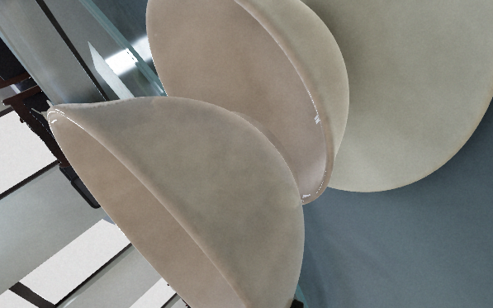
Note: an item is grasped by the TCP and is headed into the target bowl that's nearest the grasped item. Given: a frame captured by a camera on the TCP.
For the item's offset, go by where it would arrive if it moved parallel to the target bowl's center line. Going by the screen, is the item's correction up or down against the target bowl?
The correction is up on the screen.

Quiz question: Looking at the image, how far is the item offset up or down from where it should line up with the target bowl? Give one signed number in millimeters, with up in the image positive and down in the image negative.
-24.7 mm

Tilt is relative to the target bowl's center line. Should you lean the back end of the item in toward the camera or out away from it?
away
